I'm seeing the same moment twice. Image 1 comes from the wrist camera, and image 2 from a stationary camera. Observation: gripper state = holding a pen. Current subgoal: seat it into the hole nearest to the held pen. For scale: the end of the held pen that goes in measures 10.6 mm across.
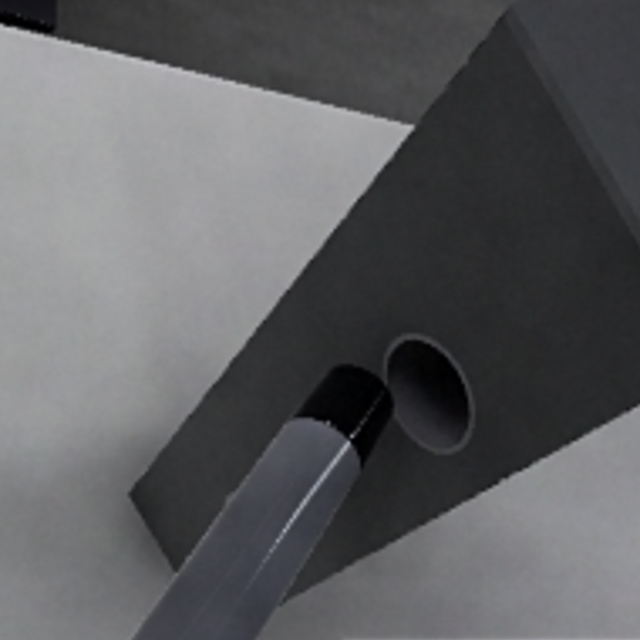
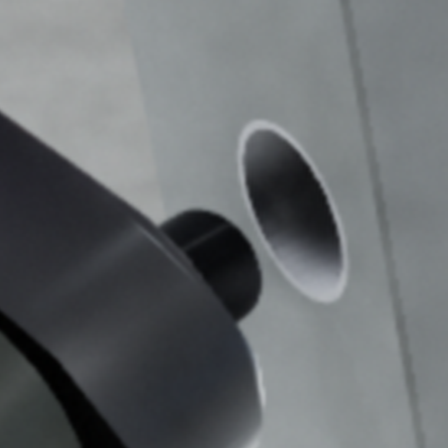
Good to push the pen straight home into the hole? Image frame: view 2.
Not yet. Swing the pen's rear end 7.9 degrees up in the image and 21.9 degrees away from the camera, pivoting on its leading end. Move the pen 1.1 mm up in the image and 5.8 mm towards the camera. Then push it straight in.
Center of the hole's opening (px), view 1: (426, 395)
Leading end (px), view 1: (360, 391)
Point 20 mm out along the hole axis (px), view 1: (286, 475)
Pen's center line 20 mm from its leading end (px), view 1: (273, 522)
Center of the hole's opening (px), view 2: (292, 211)
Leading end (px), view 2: (216, 261)
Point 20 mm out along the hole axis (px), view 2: (50, 317)
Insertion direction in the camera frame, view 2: [0.86, -0.37, 0.35]
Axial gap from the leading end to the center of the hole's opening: 4.4 mm
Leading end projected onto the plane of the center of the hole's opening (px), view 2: (268, 238)
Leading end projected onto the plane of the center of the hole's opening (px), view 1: (389, 375)

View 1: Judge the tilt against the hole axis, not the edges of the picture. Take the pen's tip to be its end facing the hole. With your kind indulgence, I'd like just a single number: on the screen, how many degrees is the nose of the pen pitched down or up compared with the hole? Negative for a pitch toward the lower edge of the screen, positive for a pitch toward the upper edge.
+22.1°
